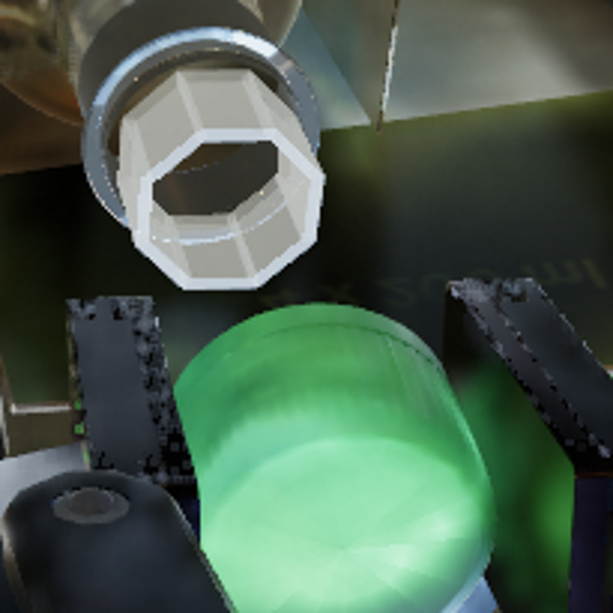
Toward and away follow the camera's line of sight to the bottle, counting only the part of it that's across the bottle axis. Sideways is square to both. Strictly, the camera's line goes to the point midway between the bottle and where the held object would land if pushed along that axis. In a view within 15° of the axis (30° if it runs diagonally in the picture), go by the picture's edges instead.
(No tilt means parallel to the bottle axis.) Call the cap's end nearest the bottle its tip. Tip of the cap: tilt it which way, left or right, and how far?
3° to the left
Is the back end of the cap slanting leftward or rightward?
It slants leftward.
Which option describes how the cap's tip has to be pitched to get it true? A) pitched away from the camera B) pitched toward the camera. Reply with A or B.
B
